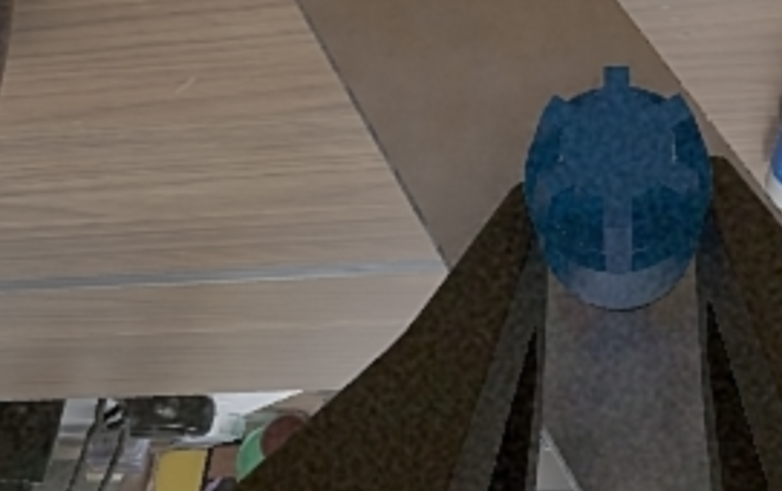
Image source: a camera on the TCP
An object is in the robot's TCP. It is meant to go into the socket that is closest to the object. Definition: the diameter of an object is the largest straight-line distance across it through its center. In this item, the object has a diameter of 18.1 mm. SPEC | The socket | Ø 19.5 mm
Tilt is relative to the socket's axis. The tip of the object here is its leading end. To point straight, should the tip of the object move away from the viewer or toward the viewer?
toward

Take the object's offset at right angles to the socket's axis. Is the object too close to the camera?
Yes.

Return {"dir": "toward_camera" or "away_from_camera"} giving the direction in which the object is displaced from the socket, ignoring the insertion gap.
{"dir": "toward_camera"}

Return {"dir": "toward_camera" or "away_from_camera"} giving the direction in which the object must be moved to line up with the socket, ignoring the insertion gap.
{"dir": "away_from_camera"}
